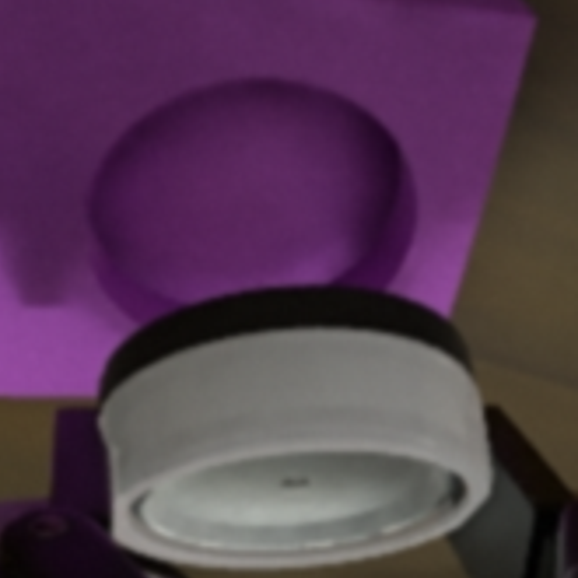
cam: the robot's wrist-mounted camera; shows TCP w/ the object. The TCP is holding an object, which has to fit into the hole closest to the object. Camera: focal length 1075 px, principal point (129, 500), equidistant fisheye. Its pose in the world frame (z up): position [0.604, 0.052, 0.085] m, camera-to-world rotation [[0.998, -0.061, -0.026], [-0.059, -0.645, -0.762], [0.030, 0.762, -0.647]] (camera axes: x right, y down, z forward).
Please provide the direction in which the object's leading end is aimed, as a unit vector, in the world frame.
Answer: [0.02, 0.36, -0.93]
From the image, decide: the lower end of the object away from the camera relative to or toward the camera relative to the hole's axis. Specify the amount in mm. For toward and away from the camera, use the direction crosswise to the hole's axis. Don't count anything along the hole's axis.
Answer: away, 2.7 mm
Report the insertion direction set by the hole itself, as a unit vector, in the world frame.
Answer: [0.00, 0.00, -1.00]
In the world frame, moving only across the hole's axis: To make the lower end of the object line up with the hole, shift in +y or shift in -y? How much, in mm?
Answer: +y, 2.5 mm
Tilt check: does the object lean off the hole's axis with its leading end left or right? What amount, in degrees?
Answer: right, 5°
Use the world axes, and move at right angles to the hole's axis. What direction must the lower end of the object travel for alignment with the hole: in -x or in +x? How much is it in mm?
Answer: -x, 1.0 mm
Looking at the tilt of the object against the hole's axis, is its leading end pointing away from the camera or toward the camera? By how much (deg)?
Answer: toward, 21°
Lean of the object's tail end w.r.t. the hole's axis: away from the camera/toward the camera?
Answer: away
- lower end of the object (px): (284, 376)
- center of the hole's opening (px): (252, 227)
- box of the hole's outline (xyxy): [82, 78, 417, 352]
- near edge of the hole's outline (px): (220, 81)
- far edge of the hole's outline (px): (276, 349)
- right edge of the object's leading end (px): (468, 357)
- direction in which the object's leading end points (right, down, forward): [-0.03, -0.94, 0.33]
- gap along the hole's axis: 36.9 mm
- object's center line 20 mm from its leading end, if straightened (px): (302, 471)
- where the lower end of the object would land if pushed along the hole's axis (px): (257, 238)
